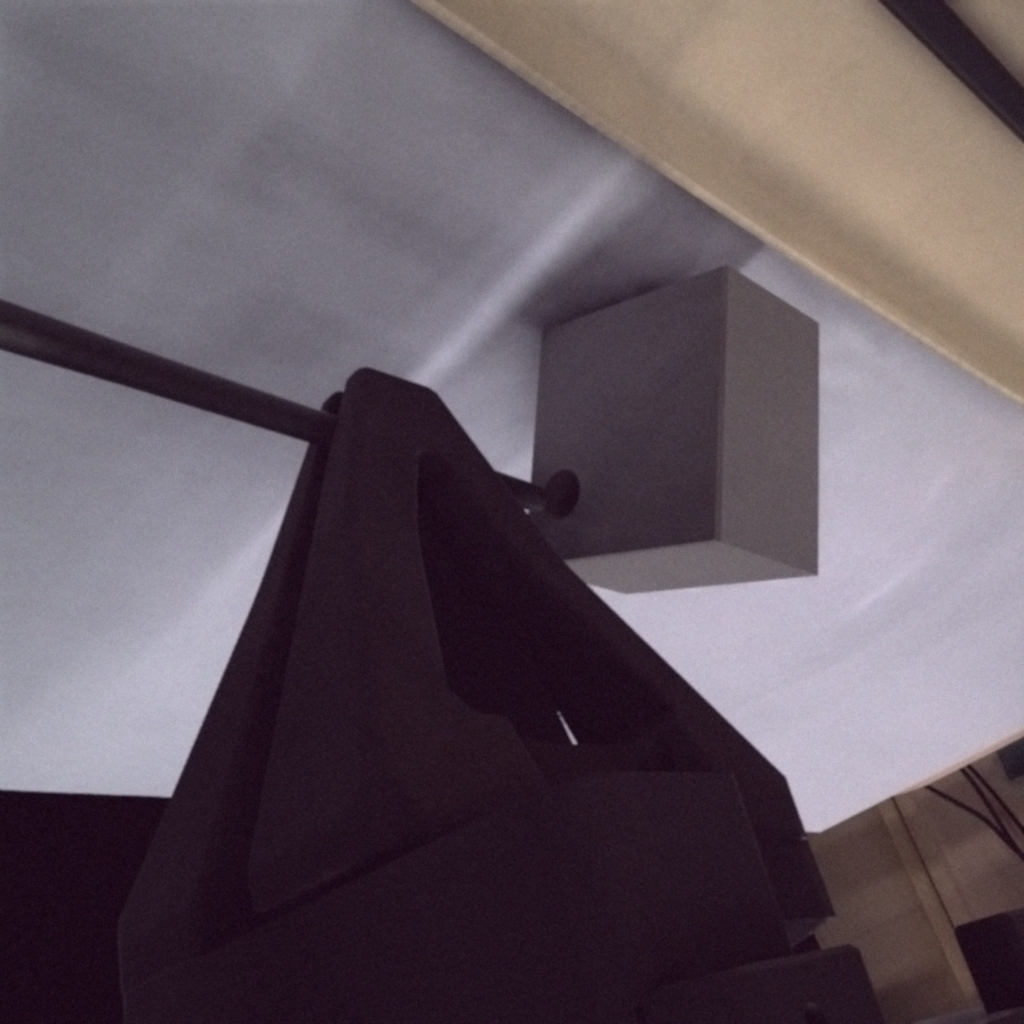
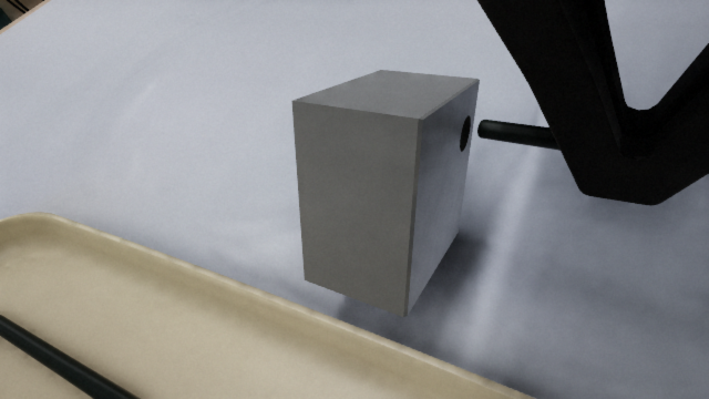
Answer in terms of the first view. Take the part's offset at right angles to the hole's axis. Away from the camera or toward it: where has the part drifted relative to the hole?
Away from it
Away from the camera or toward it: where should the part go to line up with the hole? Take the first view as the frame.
Toward it
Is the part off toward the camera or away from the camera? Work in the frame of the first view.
away from the camera
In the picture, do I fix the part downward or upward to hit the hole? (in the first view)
Fix it upward in the picture.
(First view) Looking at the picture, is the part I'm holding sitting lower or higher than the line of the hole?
lower
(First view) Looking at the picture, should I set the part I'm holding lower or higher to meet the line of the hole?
higher
